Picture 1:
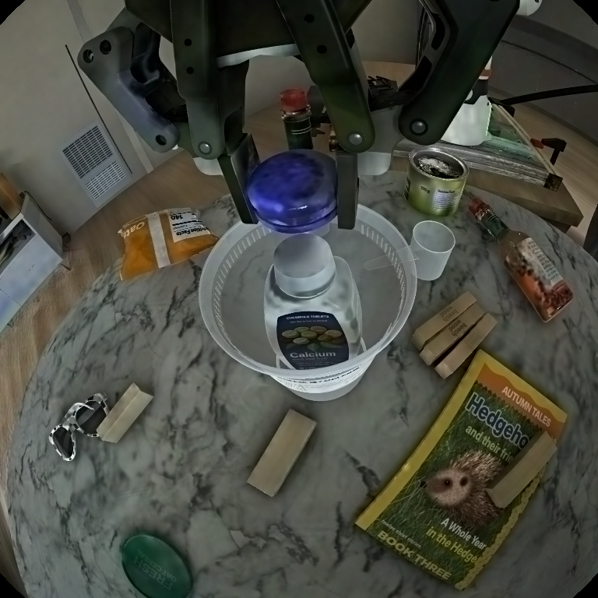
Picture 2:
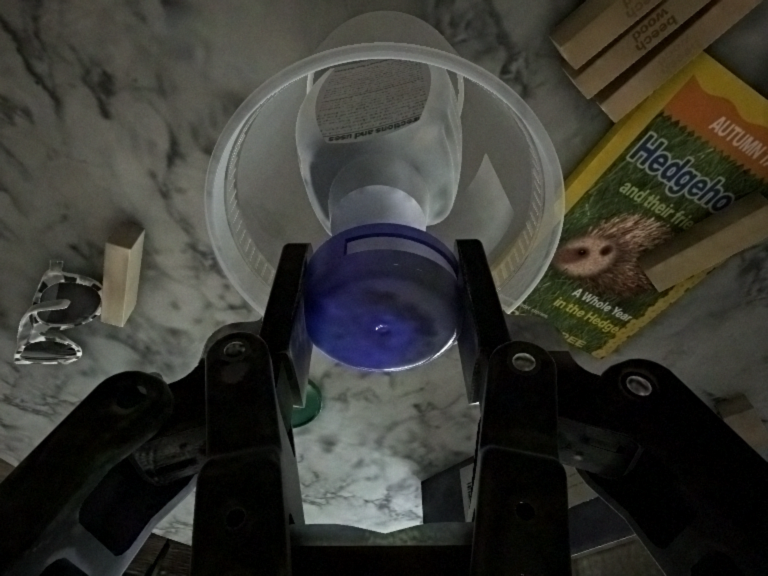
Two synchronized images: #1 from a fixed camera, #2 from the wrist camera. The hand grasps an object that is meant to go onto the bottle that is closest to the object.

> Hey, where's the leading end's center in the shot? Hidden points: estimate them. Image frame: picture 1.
x=298, y=199

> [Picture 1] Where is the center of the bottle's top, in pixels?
x=301, y=254

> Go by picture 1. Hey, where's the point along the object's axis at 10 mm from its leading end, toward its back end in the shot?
x=294, y=182

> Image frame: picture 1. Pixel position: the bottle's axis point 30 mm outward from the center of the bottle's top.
x=293, y=210

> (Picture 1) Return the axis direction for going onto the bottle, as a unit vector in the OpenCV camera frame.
[0.14, 0.52, 0.84]

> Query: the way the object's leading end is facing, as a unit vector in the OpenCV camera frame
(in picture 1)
[0.16, 0.44, 0.89]

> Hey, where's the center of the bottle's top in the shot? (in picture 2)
x=378, y=228

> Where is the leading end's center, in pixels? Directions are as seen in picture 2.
x=383, y=283

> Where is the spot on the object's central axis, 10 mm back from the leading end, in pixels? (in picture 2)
x=383, y=312

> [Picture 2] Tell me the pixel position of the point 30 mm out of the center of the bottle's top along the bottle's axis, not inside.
x=376, y=288

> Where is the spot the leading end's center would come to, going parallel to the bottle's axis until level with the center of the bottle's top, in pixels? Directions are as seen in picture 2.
x=384, y=216

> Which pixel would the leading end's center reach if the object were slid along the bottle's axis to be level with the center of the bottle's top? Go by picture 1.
x=307, y=248

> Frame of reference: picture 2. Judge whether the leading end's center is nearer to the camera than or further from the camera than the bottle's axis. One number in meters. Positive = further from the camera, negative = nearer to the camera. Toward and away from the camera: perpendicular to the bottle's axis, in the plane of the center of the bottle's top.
-0.004

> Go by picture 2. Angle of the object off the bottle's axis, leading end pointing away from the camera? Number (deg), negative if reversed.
-6

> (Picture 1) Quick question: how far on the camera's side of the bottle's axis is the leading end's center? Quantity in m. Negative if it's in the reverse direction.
-0.003

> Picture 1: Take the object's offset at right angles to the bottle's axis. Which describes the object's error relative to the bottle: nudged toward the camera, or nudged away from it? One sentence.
It's nudged away from the camera.
